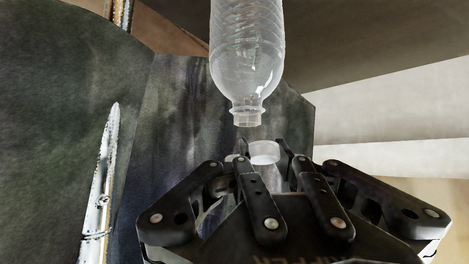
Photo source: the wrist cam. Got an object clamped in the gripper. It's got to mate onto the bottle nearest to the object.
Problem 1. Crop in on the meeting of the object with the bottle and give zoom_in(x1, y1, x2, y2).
zoom_in(200, 100, 300, 200)
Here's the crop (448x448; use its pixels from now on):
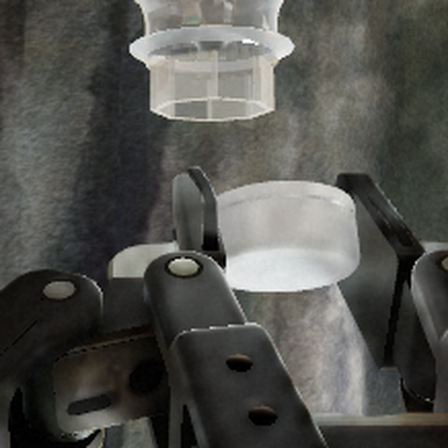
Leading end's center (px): (277, 210)
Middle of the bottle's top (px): (212, 110)
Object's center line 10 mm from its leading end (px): (281, 260)
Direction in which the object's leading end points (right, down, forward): [-0.01, -0.89, 0.45]
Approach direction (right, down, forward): [0.00, -0.99, 0.16]
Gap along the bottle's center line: 19 mm
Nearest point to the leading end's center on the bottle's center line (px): (213, 208)
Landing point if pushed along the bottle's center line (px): (275, 114)
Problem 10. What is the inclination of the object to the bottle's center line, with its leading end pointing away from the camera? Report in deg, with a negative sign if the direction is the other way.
17
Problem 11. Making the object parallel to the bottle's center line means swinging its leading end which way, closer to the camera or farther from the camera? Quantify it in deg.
Closer, 17°
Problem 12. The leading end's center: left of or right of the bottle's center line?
Right
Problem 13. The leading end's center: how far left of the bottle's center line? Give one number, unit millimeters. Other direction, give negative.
-12
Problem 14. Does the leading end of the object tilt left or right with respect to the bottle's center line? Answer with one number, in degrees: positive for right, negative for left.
-2
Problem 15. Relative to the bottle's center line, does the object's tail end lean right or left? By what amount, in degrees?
Right, 2°
